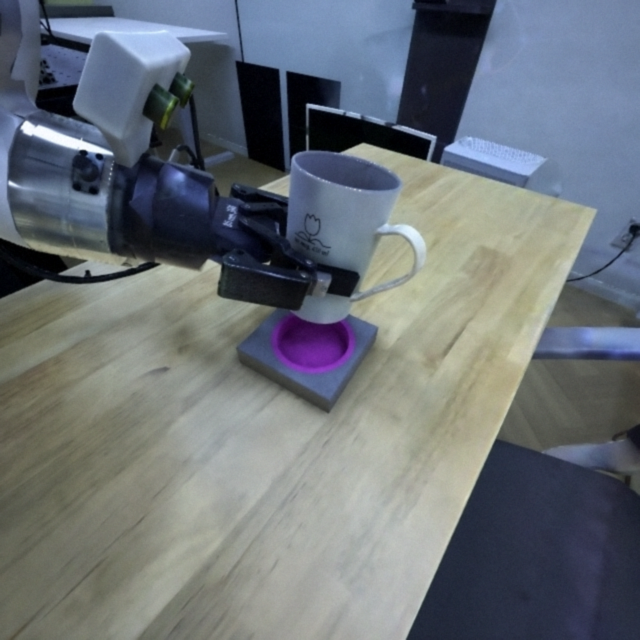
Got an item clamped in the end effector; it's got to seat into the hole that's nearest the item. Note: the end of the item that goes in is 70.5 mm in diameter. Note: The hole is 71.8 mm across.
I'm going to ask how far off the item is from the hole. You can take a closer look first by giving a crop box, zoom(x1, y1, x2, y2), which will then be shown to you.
zoom(60, 80, 410, 430)
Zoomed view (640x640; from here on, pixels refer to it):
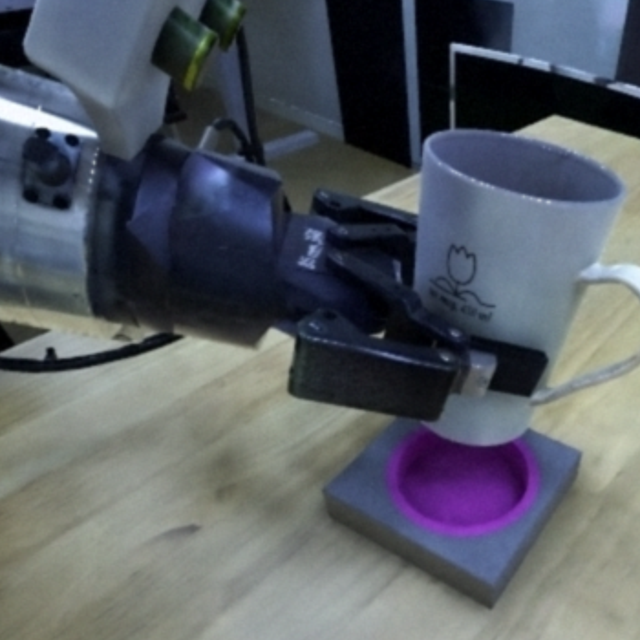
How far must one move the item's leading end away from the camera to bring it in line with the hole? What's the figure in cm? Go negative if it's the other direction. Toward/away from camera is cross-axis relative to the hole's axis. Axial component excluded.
-2.8
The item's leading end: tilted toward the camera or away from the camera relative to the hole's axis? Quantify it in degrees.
5° toward
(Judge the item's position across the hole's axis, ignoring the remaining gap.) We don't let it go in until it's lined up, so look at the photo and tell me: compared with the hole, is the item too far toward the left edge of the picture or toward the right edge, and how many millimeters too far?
Toward the right edge, 3 mm
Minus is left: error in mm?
3 mm
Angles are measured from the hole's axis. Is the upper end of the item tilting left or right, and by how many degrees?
Right, 9 degrees
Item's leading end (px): [470, 405]
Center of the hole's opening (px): [463, 471]
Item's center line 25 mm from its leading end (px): [479, 368]
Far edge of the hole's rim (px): [464, 424]
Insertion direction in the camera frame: [-0.02, 0.69, 0.73]
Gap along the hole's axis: 2.2 cm
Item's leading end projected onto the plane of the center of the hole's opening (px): [469, 433]
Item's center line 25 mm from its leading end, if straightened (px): [471, 370]
